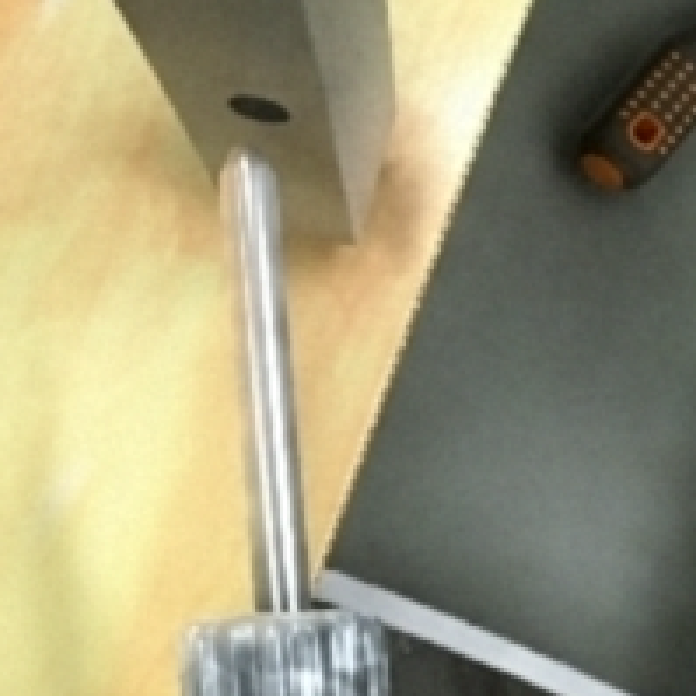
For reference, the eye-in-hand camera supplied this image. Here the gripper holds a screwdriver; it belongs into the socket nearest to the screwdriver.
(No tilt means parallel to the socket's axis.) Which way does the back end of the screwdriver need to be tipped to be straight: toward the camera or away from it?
The back end needs to be tipped away from the camera.
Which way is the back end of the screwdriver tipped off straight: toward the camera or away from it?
The back end is tipped toward the camera.
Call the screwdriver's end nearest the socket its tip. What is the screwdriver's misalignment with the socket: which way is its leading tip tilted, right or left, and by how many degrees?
Left, 19 degrees
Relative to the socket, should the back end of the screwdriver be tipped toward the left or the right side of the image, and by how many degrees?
Toward the left side, 19 degrees
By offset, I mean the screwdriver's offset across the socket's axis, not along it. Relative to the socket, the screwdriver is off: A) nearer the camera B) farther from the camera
A
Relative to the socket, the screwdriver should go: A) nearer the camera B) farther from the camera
B
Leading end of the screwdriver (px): (244, 149)
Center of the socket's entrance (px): (259, 109)
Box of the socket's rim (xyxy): [227, 96, 290, 123]
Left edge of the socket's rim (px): (227, 101)
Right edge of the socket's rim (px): (290, 118)
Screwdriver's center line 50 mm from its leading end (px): (275, 551)
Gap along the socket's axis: 0.0070 m
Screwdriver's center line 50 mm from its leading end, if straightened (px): (130, 537)
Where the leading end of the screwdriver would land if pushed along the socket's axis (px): (260, 100)
